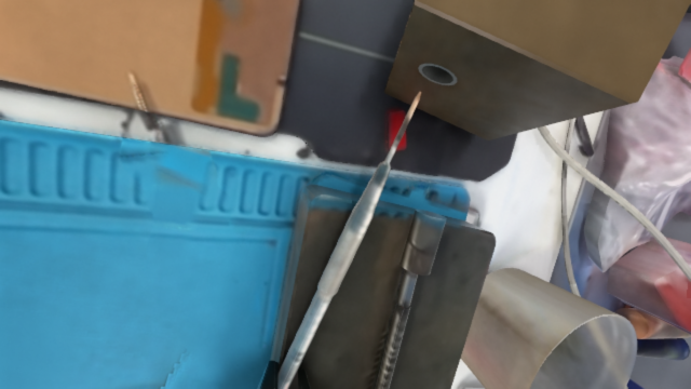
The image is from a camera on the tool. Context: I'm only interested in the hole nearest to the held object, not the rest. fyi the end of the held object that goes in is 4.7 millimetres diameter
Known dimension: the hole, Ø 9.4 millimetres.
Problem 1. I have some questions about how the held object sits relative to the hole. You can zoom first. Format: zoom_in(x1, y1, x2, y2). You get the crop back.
zoom_in(330, 20, 490, 180)
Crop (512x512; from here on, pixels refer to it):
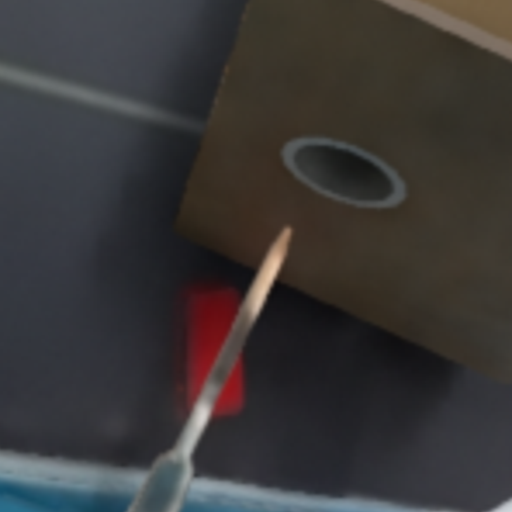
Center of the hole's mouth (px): [342, 174]
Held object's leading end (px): [289, 227]
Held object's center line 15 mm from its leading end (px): [219, 373]
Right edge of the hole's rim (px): [392, 194]
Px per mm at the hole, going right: 11.2
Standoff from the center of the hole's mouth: 4.8 mm
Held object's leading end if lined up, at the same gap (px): [319, 223]
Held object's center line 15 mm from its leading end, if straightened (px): [221, 372]
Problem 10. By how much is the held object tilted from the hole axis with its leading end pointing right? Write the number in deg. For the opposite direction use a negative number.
0.2
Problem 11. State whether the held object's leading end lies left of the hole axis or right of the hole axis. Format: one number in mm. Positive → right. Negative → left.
-2.4
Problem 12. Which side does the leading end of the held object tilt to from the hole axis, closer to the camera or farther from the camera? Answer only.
Closer
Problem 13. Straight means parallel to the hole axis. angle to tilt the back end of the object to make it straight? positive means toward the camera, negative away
+4.3°
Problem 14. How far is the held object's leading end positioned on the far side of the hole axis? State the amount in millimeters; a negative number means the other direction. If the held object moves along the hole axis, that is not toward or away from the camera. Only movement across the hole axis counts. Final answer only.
3.9
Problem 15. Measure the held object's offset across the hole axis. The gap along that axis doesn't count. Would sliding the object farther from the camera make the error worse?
Yes
